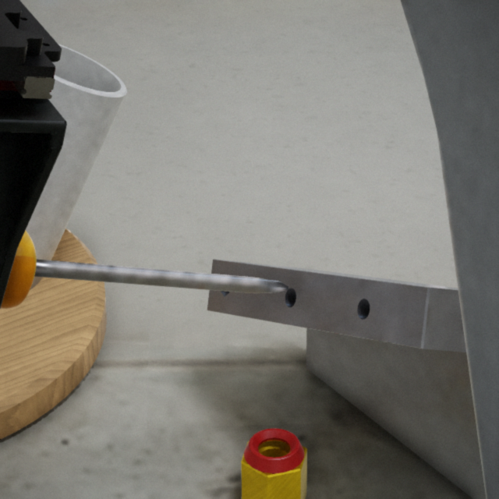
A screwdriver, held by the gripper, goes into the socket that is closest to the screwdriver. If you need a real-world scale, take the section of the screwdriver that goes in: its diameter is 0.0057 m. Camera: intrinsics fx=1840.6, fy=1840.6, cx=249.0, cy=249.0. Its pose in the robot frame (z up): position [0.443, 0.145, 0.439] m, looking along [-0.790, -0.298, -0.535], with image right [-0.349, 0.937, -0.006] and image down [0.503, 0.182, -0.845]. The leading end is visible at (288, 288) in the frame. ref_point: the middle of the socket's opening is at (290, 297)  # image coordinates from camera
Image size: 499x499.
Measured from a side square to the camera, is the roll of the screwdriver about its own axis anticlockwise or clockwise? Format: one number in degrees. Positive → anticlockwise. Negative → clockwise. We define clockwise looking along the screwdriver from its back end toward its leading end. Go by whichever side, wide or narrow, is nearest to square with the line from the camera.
3.2
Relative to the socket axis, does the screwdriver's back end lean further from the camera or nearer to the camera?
Further
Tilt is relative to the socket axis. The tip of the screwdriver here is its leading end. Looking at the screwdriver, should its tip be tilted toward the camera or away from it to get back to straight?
away
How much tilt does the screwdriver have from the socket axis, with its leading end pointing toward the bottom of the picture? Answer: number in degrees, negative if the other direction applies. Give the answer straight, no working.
-0.7
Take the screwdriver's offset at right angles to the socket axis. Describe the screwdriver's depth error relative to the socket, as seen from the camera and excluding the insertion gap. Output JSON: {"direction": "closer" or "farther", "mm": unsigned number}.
{"direction": "closer", "mm": 1.9}
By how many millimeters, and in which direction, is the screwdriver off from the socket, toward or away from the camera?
1.9 mm toward the camera
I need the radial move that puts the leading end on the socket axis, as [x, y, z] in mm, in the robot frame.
[0.9, -1.1, -3.6]
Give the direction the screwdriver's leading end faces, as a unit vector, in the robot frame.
[-0.66, 0.66, -0.35]
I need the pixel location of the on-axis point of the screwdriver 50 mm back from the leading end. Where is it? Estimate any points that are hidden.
(164, 277)
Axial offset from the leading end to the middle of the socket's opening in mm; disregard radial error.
2.7 mm
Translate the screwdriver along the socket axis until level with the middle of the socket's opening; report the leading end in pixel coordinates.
(294, 288)
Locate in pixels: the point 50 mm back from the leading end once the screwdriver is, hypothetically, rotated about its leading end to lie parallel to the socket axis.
(166, 276)
